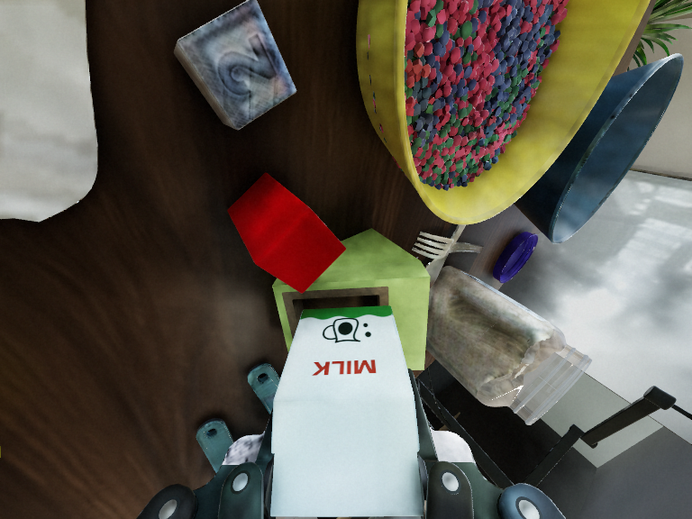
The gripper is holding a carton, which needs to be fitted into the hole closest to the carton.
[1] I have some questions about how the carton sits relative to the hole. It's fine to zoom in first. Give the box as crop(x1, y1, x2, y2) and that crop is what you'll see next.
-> crop(160, 159, 520, 519)
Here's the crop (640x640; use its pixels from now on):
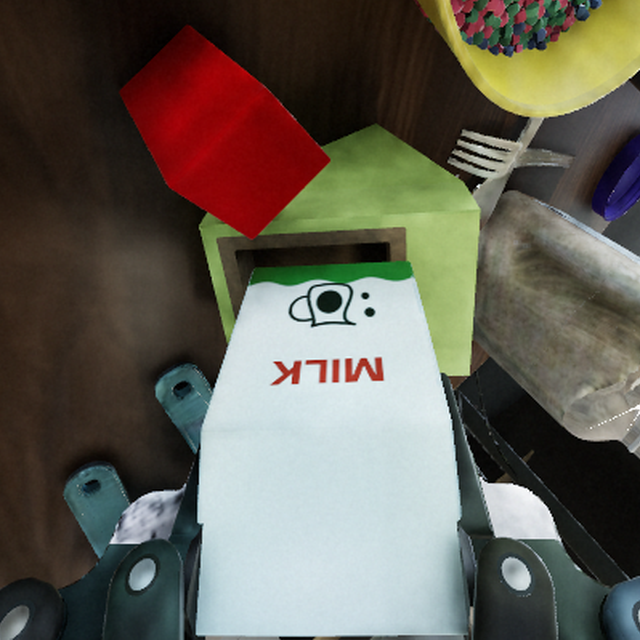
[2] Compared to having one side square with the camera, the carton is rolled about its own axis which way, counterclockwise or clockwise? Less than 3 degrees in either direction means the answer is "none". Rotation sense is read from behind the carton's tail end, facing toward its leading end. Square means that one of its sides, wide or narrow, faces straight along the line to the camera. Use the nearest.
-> counterclockwise
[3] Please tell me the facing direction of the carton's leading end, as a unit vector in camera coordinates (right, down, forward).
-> [0.03, -0.43, 0.90]
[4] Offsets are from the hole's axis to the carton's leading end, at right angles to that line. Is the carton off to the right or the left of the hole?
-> It's off to the right.
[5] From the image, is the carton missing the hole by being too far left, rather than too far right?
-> No
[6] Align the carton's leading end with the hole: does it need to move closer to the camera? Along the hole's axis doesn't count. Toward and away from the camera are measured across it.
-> no
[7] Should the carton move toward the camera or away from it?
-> away
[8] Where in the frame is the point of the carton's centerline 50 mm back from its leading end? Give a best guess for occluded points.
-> (333, 479)
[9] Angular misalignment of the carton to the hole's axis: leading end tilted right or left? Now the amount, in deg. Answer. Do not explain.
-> 0 degrees
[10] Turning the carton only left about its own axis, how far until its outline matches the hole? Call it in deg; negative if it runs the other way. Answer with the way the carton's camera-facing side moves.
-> 0
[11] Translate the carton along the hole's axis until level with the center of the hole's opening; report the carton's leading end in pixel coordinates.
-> (337, 303)
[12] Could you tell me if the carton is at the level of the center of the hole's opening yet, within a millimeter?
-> no
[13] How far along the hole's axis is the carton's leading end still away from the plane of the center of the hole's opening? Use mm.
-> 9.9 mm
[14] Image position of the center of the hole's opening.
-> (318, 308)
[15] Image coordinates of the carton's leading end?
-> (336, 323)
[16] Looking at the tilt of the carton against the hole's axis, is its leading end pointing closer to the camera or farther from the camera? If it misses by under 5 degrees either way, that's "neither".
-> neither
